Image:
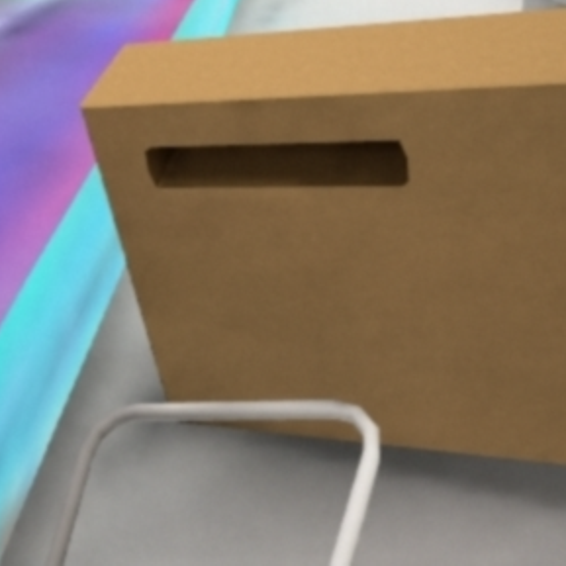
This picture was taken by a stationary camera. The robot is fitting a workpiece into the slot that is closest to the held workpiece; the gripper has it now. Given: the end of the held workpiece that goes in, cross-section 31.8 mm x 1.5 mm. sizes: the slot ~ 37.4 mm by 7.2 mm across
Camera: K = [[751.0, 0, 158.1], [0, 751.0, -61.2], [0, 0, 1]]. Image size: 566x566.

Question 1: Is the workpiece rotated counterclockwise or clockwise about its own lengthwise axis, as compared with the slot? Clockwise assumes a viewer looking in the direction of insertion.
Counterclockwise

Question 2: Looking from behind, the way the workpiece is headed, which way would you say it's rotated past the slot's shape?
Counterclockwise.

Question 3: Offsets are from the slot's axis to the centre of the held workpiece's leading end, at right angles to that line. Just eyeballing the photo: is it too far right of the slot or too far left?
It's too far right.

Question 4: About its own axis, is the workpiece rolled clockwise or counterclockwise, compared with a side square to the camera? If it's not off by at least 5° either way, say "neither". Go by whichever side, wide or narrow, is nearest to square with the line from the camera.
Counterclockwise

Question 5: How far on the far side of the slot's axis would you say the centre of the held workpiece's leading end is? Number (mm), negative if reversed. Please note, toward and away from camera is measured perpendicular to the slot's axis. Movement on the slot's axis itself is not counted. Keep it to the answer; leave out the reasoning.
5.0

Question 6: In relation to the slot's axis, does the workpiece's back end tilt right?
No

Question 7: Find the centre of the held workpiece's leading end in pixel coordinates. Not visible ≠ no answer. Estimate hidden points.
(231, 404)

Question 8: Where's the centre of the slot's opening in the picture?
(269, 165)

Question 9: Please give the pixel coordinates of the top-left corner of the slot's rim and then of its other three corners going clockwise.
(142, 147), (404, 139), (411, 186), (153, 188)

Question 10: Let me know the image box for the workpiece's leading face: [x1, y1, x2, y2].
[115, 395, 365, 411]

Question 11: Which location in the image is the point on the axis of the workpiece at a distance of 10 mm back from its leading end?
(205, 497)

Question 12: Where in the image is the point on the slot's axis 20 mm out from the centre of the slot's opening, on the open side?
(241, 268)

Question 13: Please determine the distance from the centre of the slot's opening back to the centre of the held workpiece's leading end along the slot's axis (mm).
33.0

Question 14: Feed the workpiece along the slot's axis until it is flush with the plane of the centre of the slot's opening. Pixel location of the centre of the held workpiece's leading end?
(280, 199)

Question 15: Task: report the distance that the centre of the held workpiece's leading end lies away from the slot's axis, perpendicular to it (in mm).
5.7
